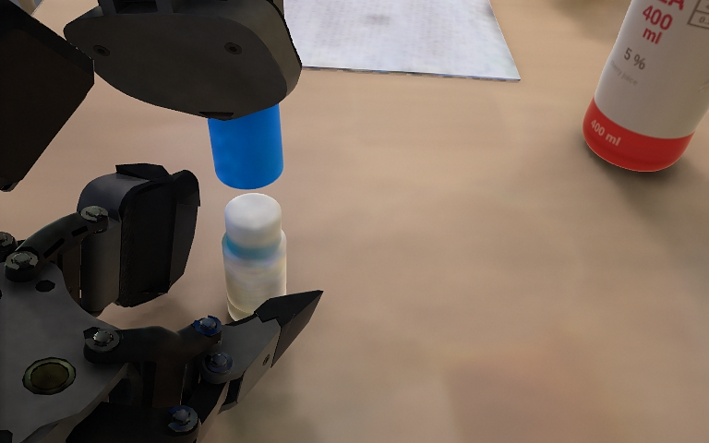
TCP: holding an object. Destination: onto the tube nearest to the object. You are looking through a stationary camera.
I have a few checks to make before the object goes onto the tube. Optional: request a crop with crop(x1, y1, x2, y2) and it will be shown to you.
crop(150, 100, 330, 280)
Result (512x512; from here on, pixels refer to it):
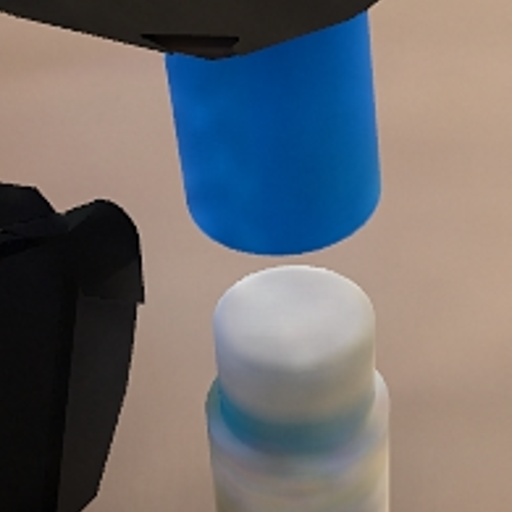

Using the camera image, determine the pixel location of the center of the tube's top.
(293, 313)

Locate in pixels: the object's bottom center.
(284, 193)

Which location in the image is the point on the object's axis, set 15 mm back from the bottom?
(273, 97)

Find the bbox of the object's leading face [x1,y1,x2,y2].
[187, 135, 381, 256]

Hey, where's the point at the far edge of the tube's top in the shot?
(291, 260)

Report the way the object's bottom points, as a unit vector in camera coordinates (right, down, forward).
[-0.03, 0.72, 0.69]

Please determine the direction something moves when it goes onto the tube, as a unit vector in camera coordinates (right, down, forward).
[-0.08, 0.71, 0.69]

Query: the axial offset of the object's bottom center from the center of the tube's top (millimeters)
21 mm

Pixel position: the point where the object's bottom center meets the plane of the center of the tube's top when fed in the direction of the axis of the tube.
(290, 312)

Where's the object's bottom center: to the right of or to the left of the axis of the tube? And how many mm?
0 mm

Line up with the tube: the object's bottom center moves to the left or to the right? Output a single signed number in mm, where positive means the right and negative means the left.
0

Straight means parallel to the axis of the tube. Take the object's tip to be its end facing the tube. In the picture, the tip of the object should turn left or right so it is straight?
left

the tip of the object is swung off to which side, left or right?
right
